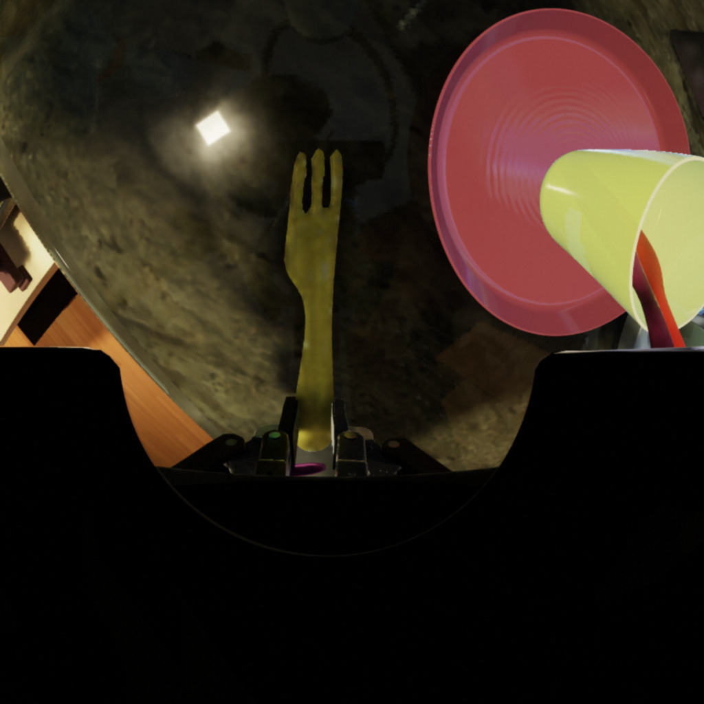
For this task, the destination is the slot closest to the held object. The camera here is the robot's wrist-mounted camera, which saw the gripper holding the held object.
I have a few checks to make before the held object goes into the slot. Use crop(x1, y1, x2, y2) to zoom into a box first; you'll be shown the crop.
crop(220, 320, 410, 510)
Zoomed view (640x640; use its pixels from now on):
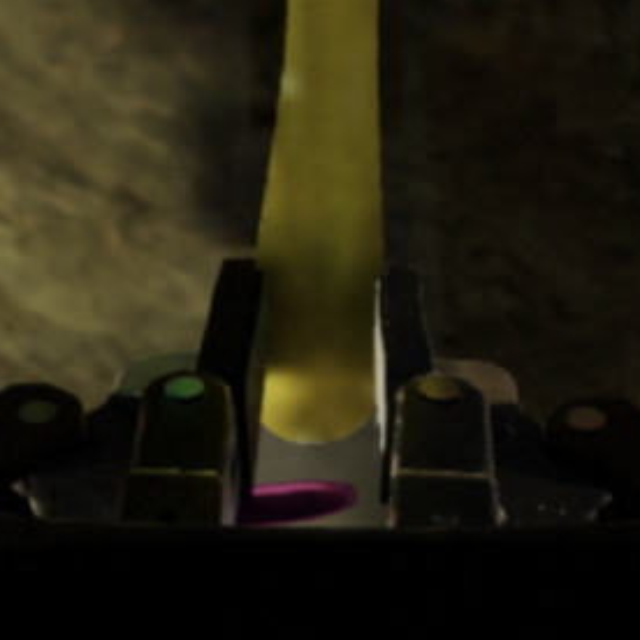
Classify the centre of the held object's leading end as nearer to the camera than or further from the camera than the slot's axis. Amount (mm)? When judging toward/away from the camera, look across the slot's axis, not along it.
Further, 0.5 mm
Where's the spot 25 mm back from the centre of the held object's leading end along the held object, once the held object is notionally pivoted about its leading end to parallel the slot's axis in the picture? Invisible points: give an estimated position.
[297, 345]
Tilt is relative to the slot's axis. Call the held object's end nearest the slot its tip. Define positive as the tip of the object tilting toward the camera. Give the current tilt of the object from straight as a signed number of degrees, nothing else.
3.8
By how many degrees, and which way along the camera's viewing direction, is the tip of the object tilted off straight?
3.8° toward the camera
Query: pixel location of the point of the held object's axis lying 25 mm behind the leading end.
[313, 336]
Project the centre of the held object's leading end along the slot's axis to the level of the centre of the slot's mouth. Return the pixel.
[326, 491]
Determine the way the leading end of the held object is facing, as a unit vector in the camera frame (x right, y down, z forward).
[-0.05, 0.87, 0.49]
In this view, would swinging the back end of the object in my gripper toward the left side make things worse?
No
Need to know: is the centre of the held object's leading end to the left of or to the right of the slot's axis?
Right
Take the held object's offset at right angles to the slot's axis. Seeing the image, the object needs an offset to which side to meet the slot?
The left
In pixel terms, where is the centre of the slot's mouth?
[274, 504]
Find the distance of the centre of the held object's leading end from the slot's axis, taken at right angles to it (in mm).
10.2 mm
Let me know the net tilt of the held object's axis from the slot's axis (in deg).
7.7°
